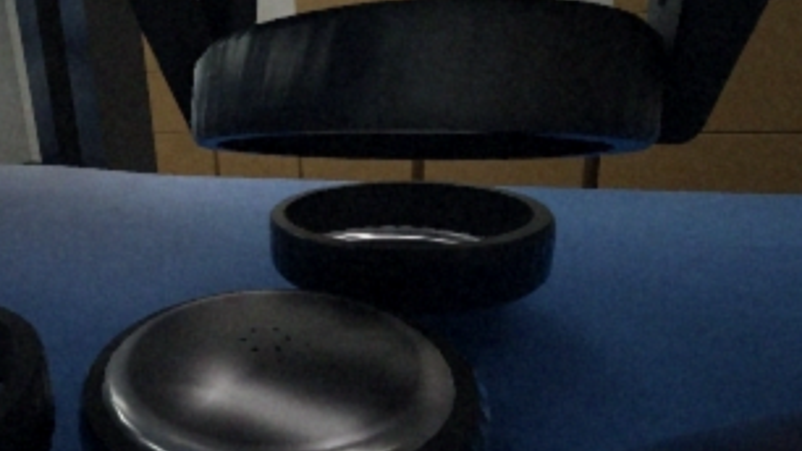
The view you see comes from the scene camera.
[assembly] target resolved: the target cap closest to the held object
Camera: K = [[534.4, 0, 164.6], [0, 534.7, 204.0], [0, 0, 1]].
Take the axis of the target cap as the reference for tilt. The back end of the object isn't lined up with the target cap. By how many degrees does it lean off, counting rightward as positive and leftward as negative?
+5°
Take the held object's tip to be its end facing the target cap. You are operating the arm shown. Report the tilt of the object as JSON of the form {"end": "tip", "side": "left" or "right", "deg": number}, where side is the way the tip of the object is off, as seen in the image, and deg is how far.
{"end": "tip", "side": "left", "deg": 5}
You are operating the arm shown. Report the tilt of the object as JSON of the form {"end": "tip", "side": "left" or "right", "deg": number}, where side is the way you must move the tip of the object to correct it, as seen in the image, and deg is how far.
{"end": "tip", "side": "right", "deg": 5}
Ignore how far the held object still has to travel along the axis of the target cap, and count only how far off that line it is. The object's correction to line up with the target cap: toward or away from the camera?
Toward
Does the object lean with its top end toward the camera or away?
away
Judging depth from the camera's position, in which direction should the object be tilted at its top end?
Toward the camera's position
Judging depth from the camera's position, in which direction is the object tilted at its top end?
Away from the camera's position
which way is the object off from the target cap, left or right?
right
